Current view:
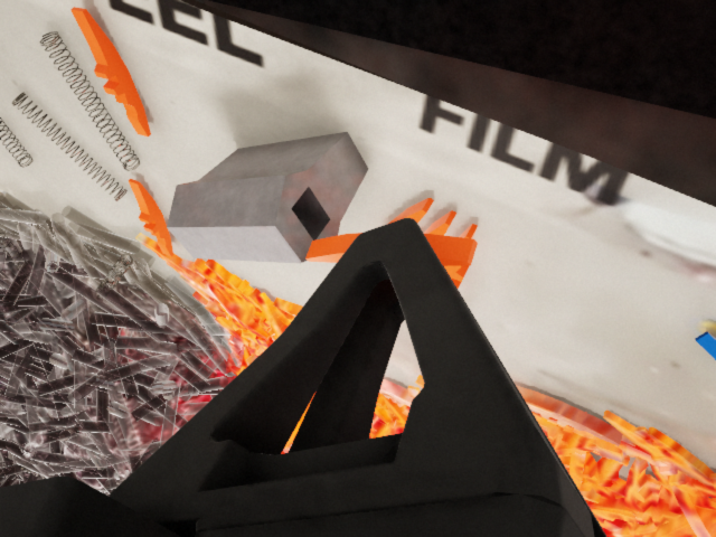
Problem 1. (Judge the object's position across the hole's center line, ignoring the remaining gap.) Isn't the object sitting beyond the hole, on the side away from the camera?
No
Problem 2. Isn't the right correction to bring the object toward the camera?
No
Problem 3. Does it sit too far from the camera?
No.
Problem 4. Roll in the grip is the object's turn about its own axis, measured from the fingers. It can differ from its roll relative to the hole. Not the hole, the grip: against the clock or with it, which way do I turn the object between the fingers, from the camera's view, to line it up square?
with
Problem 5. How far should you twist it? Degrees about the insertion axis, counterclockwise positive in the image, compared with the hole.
-15
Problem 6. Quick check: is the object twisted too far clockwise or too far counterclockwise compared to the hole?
counterclockwise
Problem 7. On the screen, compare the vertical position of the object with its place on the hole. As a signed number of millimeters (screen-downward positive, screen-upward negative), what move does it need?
-9.8 mm
